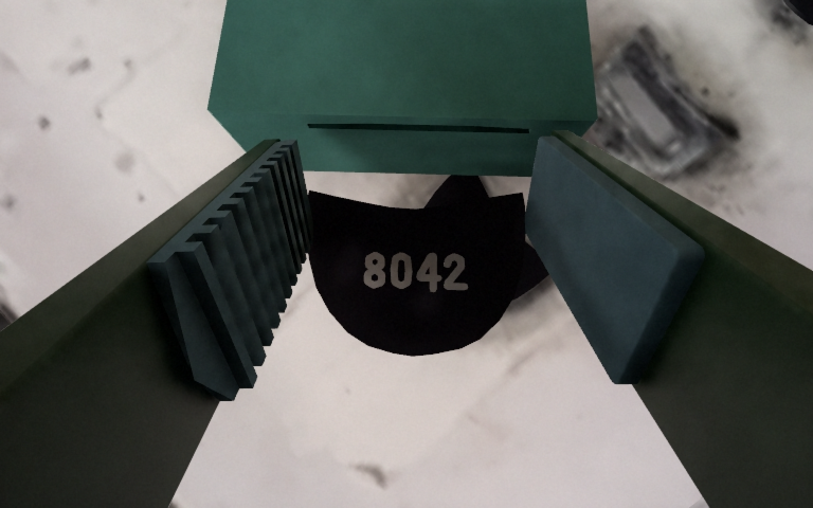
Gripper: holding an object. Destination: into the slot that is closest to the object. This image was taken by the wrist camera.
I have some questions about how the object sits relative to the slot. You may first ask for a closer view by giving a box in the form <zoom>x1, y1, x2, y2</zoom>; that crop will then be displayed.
<zoom>210, 30, 620, 440</zoom>
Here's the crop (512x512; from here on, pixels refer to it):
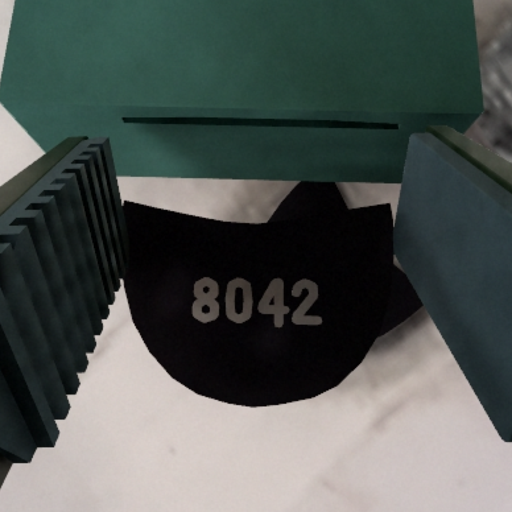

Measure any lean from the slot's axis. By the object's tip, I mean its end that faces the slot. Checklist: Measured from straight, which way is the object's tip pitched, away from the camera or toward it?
The tip is pitched 9° toward the camera.

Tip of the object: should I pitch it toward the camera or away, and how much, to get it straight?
Away, 9°

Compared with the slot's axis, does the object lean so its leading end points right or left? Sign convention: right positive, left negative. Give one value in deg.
0

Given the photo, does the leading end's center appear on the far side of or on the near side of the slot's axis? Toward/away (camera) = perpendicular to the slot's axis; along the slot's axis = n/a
Far side

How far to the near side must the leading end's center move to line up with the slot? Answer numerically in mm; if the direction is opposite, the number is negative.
+4
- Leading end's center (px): (256, 200)
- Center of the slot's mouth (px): (260, 122)
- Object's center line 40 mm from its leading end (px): (251, 406)
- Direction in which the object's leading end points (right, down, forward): [0.03, -1.00, 0.07]
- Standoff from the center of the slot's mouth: 14 mm
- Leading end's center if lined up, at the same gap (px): (258, 190)
